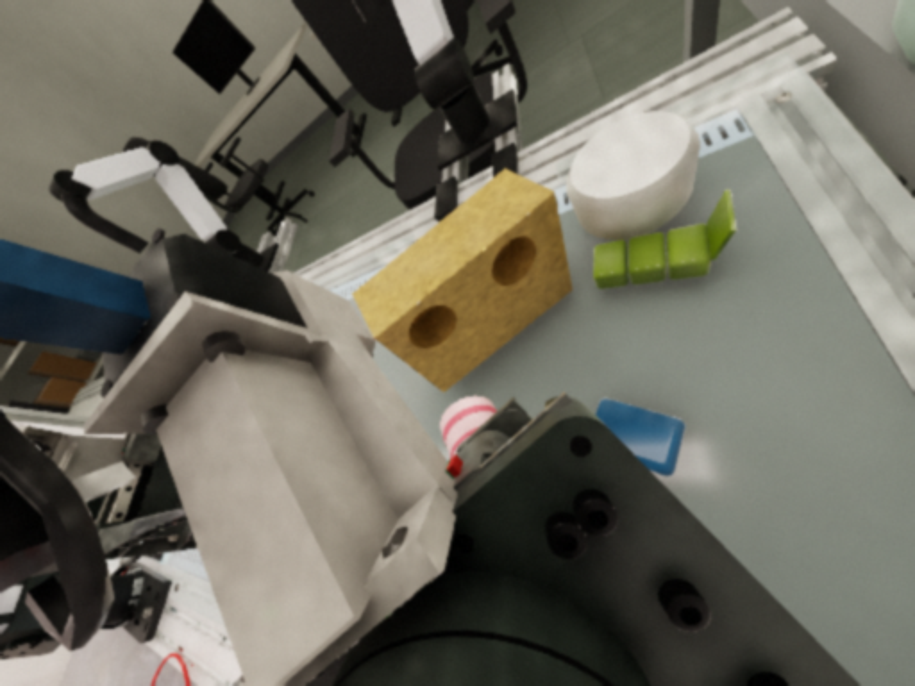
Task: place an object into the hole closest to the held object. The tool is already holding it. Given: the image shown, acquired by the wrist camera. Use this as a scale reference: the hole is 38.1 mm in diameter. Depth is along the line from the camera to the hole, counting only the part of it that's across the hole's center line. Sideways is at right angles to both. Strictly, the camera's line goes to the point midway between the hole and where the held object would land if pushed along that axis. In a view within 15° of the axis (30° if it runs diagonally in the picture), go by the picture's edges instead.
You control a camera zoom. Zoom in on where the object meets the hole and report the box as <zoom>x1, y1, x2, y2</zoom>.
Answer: <zoom>330, 280, 510, 460</zoom>
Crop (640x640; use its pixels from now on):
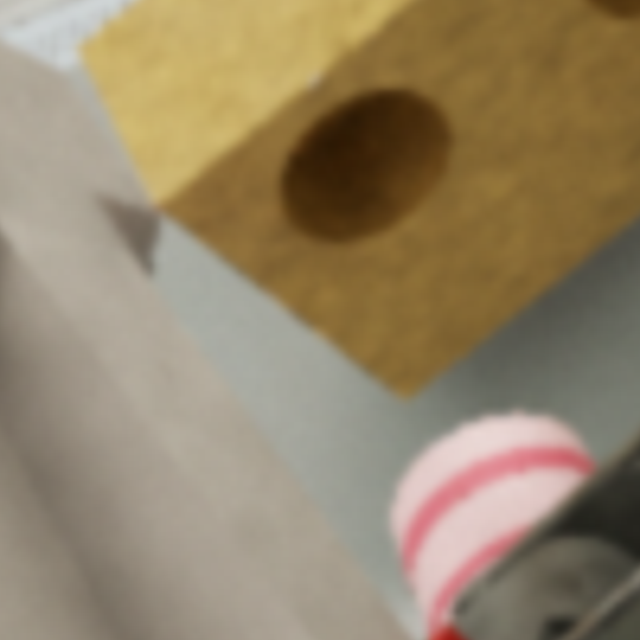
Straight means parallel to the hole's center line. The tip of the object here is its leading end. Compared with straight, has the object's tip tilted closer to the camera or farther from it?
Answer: Farther from the camera.
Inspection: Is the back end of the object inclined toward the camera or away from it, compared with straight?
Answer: The back end is inclined 14° toward the camera.
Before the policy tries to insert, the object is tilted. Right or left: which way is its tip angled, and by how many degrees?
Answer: Right, 5 degrees
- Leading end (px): [487, 486]
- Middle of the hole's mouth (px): [368, 169]
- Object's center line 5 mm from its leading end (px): [498, 509]
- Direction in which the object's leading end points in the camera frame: [-0.31, -0.52, 0.79]
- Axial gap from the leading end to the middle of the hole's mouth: 75.0 mm
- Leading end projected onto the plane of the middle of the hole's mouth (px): [299, 194]
